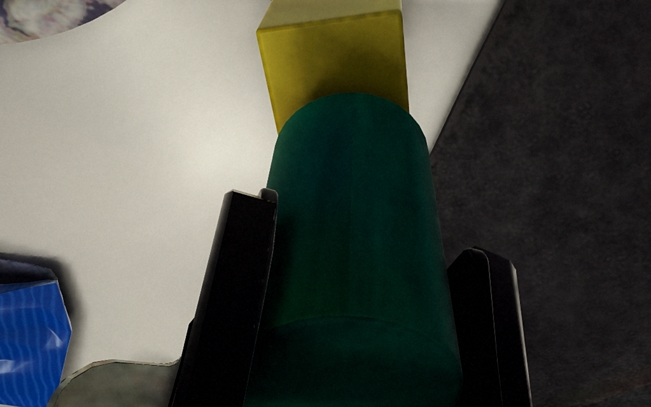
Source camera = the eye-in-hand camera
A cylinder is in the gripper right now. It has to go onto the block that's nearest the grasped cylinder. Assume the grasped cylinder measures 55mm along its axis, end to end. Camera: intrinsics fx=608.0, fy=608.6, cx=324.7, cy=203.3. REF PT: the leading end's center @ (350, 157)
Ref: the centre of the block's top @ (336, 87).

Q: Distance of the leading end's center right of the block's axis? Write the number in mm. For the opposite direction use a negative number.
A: 3.6
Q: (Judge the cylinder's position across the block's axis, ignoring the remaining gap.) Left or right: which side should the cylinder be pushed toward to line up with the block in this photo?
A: left
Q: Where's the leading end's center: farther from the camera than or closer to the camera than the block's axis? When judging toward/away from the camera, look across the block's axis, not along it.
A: farther
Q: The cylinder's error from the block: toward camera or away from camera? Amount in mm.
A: Away from camera, 8.8 mm.
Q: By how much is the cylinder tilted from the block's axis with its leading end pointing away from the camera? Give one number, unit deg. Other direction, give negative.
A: -4.5
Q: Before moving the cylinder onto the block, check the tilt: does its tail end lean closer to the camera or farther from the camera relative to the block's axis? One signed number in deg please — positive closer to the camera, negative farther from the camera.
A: -4.5
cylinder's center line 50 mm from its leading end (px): (347, 365)
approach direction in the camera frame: [0.05, -0.57, 0.82]
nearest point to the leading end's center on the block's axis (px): (334, 117)
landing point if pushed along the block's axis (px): (351, 125)
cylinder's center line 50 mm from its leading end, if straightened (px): (346, 347)
